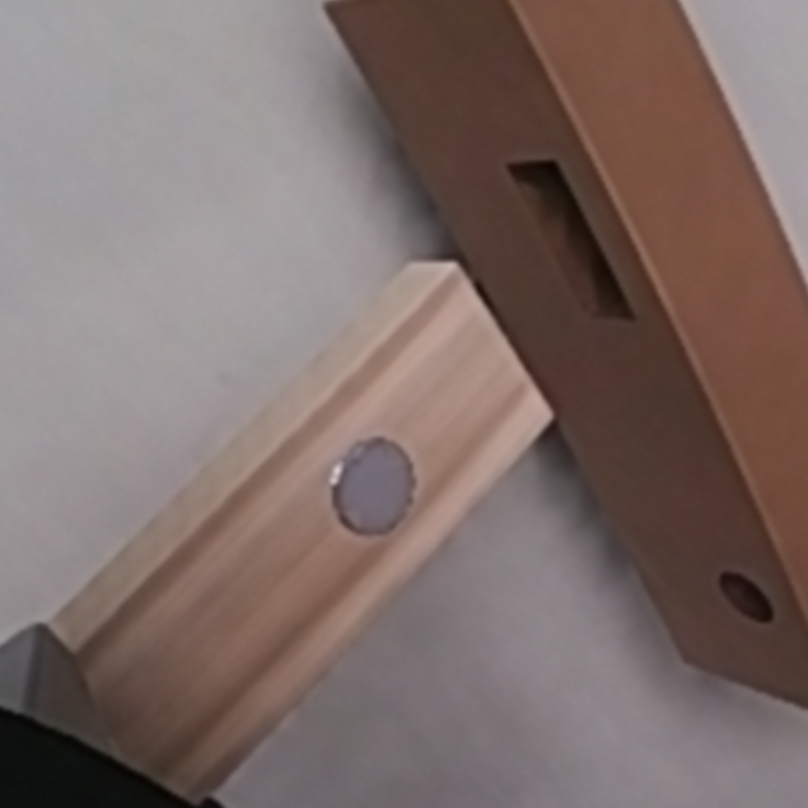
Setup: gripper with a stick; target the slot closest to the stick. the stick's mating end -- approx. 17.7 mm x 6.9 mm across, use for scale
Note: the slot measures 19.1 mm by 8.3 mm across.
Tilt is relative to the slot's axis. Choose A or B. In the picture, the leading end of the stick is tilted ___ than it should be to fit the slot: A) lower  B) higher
B
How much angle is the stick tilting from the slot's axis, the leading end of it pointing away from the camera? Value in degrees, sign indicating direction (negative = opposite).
1.9
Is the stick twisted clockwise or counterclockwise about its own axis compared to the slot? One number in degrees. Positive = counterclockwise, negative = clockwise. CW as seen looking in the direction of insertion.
-1.0
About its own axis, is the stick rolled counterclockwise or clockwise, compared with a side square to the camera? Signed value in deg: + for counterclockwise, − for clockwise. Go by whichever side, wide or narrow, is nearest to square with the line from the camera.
-29.1
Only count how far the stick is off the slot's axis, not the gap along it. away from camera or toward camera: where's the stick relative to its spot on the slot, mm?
toward camera, 9.8 mm
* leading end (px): (484, 339)
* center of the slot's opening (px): (571, 242)
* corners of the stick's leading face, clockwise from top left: (409, 260), (457, 259), (556, 416), (507, 409)
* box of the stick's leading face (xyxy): [409, 259, 556, 416]
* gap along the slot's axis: 19.3 mm
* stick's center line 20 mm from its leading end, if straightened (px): (317, 483)
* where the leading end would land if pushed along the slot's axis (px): (622, 218)
